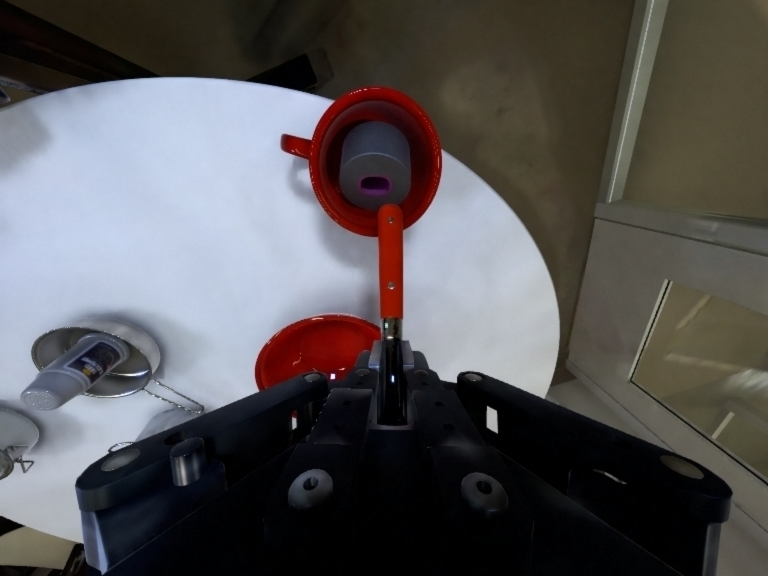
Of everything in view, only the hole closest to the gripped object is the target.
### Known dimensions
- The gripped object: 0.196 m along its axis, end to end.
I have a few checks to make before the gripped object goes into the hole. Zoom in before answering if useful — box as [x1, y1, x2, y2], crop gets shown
[320, 130, 480, 290]
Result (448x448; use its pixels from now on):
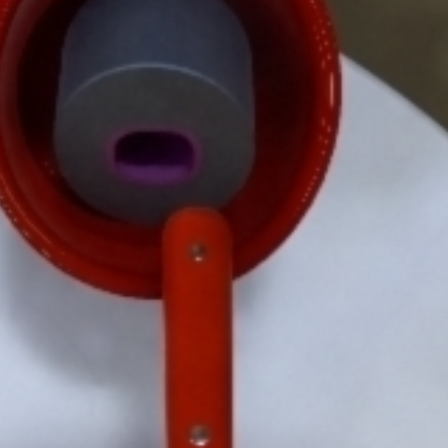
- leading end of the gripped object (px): (196, 213)
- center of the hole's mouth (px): (154, 157)
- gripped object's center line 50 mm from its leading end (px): (198, 377)
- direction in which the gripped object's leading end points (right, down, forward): [0.00, -0.91, 0.42]
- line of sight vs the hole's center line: 43°
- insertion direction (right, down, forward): [0.01, -0.91, 0.41]
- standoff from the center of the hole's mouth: 11.9 mm
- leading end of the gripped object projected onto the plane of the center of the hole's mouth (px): (196, 179)
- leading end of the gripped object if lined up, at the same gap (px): (153, 191)
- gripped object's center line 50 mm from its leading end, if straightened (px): (196, 378)
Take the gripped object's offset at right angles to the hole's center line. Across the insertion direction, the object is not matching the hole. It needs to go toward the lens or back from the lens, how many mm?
Toward the lens, 7.5 mm.
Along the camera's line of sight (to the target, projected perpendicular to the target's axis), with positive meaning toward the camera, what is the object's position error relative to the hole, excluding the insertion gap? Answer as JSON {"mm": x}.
{"mm": -7.5}
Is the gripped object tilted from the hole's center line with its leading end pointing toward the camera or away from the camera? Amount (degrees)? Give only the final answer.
0°
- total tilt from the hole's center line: 1°
